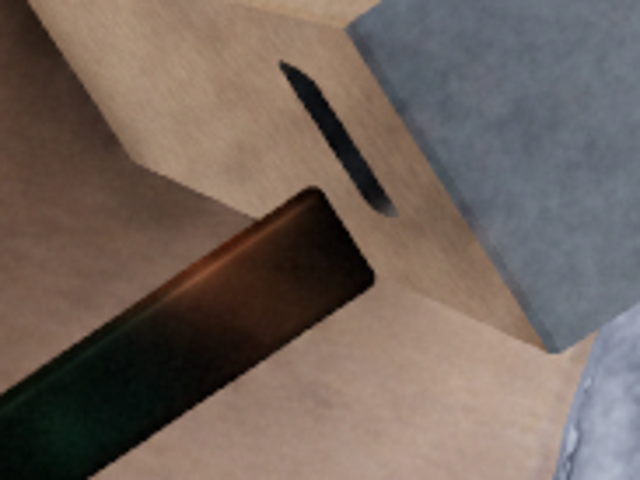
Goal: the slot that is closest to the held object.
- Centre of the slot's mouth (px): (339,140)
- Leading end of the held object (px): (350,231)
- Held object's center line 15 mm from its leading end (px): (154,366)
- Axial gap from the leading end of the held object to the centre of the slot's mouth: 4 mm
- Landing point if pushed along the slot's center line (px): (398,198)
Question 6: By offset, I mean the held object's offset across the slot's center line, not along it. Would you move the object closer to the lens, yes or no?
No
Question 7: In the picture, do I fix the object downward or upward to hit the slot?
Fix it upward in the picture.
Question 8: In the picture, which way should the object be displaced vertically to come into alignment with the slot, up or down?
Up
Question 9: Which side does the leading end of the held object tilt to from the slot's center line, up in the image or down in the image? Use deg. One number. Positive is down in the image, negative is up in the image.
-1
